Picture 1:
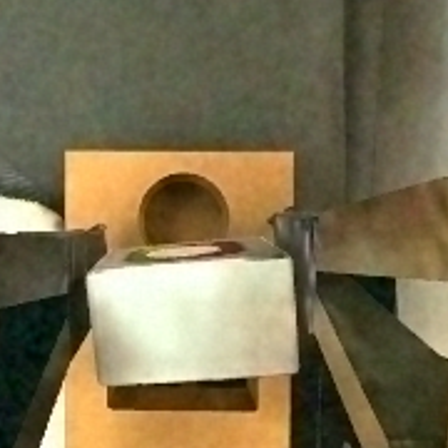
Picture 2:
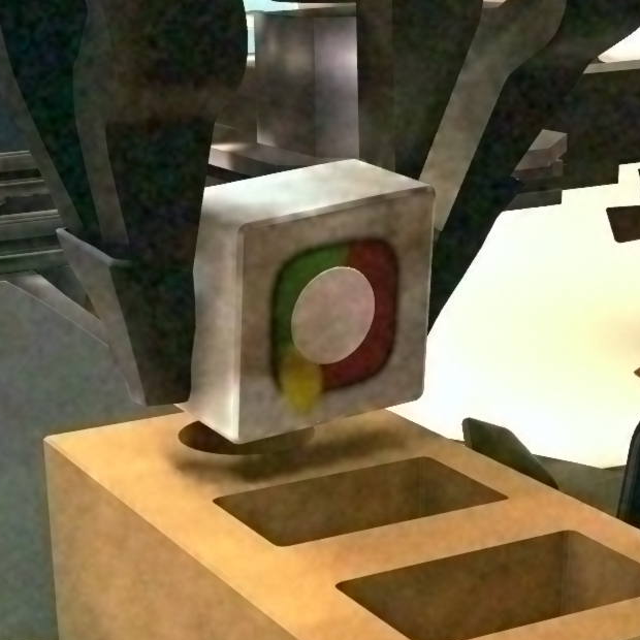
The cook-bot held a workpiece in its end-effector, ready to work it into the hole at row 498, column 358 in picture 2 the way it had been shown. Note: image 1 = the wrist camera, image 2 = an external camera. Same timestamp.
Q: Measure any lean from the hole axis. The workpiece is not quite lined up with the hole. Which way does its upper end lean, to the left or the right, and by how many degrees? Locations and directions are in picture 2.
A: To the right, 2°
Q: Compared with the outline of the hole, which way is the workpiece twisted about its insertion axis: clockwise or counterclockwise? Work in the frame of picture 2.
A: It's twisted counterclockwise.
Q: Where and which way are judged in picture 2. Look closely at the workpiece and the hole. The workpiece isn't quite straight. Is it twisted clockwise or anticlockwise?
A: anticlockwise
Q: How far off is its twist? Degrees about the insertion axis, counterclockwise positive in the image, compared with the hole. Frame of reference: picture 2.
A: +5
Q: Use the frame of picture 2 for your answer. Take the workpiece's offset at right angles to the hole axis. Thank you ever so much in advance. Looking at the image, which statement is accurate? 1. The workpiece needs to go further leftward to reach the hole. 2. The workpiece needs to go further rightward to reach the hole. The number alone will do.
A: 2
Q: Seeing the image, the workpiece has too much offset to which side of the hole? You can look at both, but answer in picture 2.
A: The left
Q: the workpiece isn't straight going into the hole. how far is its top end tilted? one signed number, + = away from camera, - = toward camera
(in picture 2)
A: -5°
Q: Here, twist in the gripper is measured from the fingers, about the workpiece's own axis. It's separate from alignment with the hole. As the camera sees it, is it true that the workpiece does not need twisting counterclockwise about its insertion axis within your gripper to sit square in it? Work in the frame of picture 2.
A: Yes
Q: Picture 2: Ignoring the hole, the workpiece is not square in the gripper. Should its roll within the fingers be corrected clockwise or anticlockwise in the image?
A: Clockwise
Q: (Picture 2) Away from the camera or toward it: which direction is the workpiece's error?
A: Away from the camera.
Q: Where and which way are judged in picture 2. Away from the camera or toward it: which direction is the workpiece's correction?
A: Toward the camera.
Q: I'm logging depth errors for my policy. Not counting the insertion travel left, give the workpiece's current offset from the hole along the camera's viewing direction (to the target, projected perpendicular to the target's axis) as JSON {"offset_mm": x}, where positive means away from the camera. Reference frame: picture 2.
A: {"offset_mm": 21}
